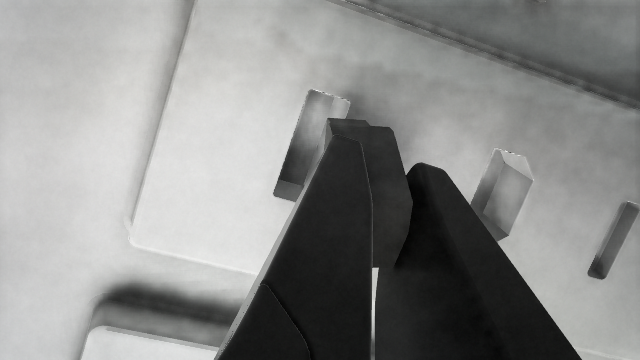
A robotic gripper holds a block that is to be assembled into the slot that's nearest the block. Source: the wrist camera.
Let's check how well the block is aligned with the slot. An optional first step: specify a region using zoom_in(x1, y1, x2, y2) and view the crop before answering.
zoom_in(210, 0, 480, 270)
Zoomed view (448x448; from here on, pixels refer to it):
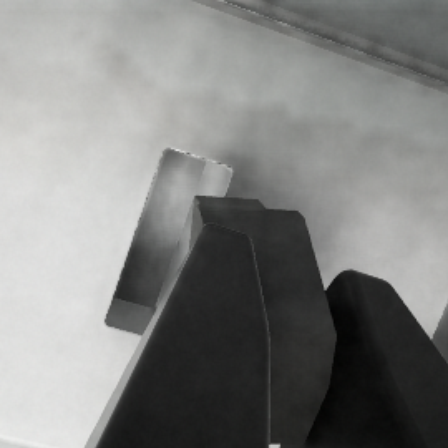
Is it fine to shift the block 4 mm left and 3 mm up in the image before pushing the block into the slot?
Not yet. Tilt the block's back end 2 degrees right, pivoting on its leading end. Turn it 14 degrees clockwise, as seen from its back end. Then make that move, and push it straight in.
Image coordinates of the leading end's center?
(216, 285)
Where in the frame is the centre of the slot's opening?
(168, 247)
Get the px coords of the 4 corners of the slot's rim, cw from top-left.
(165, 146), (235, 168), (171, 343), (103, 324)
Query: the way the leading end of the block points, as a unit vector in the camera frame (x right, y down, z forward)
[-0.14, -0.33, 0.93]
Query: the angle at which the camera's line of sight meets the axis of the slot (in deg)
19 degrees
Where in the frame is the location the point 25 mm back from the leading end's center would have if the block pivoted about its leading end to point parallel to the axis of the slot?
(285, 382)
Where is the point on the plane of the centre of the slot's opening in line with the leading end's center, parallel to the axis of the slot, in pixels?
(210, 276)
